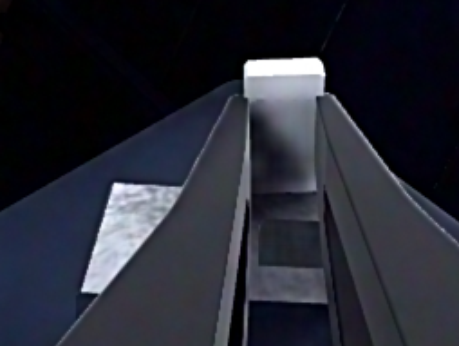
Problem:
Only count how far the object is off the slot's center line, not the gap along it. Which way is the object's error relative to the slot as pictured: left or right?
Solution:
Left

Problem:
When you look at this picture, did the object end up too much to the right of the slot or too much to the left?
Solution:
left

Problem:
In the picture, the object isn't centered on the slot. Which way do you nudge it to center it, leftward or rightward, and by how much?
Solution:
Rightward, 6 mm

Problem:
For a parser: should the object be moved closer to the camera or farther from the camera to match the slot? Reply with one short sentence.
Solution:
It should be moved closer to the camera.

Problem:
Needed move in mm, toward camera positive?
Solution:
9 mm

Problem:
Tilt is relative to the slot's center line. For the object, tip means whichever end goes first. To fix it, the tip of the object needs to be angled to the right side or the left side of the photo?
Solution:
It needs to be angled to the left side.

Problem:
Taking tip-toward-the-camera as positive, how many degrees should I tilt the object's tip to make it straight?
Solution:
6 degrees
